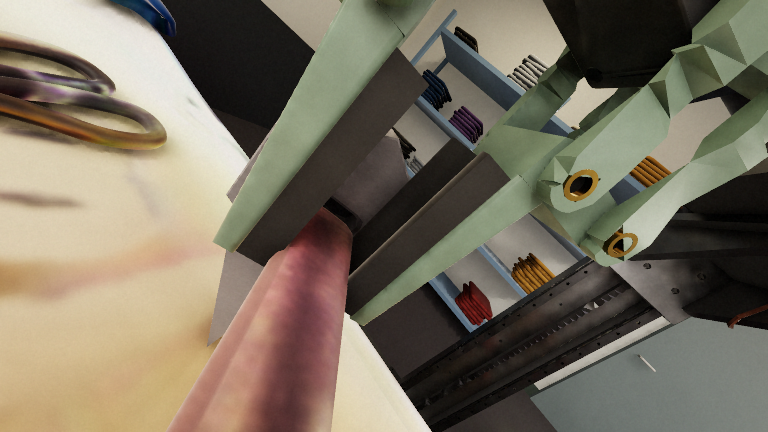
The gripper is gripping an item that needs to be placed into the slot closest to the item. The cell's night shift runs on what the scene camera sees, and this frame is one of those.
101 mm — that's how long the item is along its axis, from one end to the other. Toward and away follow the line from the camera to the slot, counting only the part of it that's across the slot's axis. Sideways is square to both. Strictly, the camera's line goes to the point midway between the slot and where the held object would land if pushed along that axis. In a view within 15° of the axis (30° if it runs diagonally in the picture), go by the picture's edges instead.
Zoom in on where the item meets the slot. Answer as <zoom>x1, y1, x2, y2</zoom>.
<zoom>170, 92, 510, 432</zoom>
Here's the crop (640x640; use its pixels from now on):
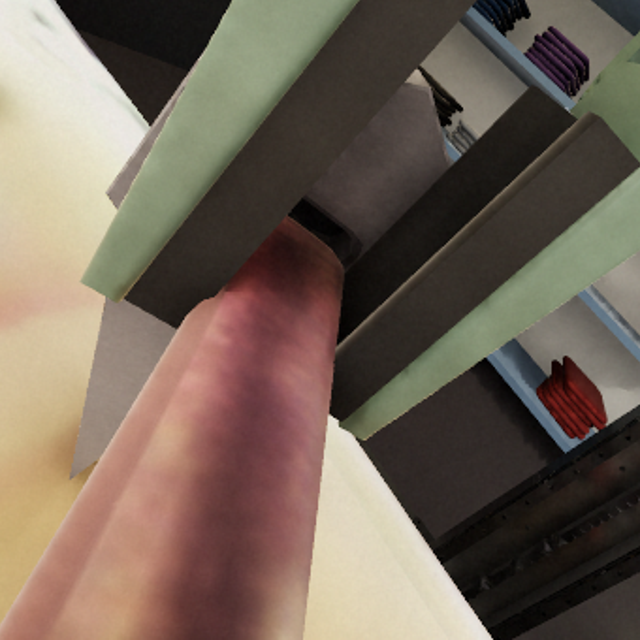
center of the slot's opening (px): [301, 228]
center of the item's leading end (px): [293, 240]
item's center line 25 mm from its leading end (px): [263, 334]
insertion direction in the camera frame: [-0.06, -0.46, 0.88]
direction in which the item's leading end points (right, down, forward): [-0.06, -0.46, 0.88]

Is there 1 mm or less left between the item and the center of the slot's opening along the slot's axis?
yes
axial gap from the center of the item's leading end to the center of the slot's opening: 0.0003 m
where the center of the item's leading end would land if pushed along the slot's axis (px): [294, 239]
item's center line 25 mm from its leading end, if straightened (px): [263, 334]

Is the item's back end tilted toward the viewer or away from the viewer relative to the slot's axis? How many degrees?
0 degrees

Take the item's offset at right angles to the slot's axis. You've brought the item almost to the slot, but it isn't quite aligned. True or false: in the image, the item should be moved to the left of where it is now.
False

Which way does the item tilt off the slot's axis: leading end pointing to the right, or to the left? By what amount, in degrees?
0 degrees

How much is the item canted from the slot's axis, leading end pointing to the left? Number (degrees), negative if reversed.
0

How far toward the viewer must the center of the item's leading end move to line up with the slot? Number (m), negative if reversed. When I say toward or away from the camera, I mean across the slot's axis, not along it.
0.0025

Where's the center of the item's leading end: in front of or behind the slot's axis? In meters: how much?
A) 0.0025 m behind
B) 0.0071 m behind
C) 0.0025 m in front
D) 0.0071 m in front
A
